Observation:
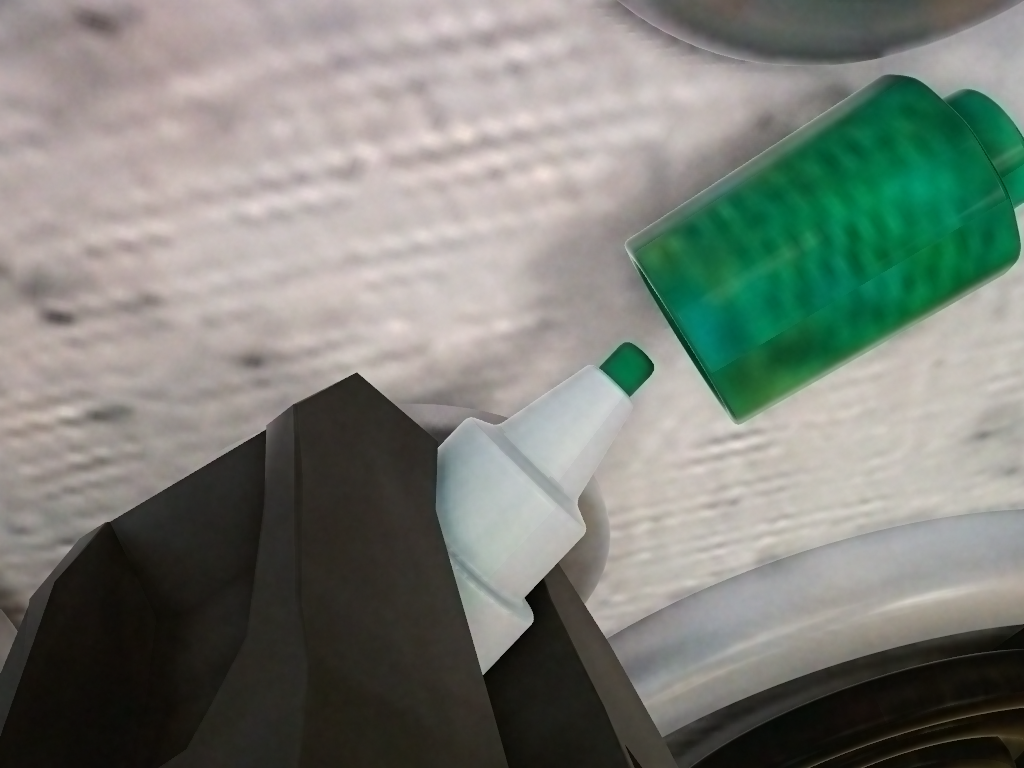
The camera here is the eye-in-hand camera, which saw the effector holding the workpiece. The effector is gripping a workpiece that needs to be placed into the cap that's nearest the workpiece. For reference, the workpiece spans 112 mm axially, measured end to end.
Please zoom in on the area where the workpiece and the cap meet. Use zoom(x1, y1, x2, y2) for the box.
zoom(410, 120, 880, 590)
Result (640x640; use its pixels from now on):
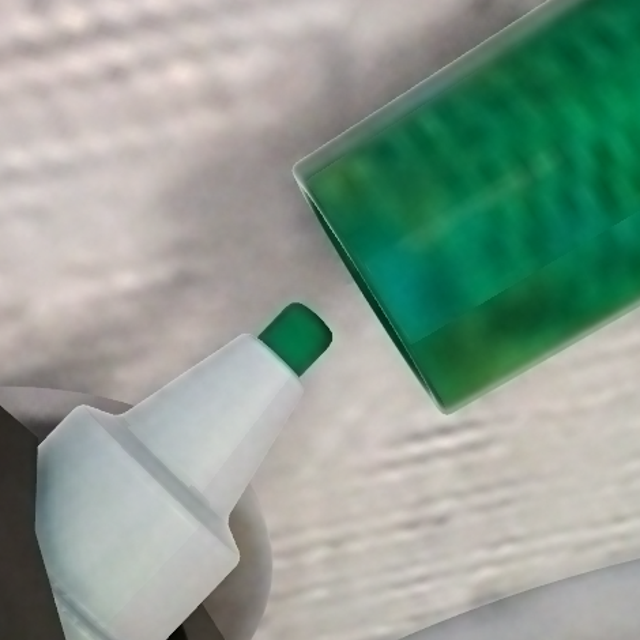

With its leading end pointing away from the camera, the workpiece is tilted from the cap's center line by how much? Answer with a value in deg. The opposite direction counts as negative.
9

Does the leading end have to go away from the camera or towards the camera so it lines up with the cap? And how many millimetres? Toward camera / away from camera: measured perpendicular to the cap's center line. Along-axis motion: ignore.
Unclear from this view: probably between 7 mm towards and 4 mm away. A closer look or another angle would help.

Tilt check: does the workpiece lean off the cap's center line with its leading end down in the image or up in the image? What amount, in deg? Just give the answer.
Up, 15°

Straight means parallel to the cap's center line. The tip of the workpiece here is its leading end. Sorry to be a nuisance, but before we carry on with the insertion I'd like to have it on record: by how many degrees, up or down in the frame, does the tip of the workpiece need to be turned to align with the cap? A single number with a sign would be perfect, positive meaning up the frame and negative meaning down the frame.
-15°
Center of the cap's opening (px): [366, 292]
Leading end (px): [316, 317]
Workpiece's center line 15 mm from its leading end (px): [146, 495]
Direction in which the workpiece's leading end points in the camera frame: [0.69, -0.72, 0.02]
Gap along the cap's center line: 3 mm
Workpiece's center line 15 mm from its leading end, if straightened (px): [110, 442]
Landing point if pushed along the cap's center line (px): [362, 289]
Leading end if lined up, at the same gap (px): [318, 322]
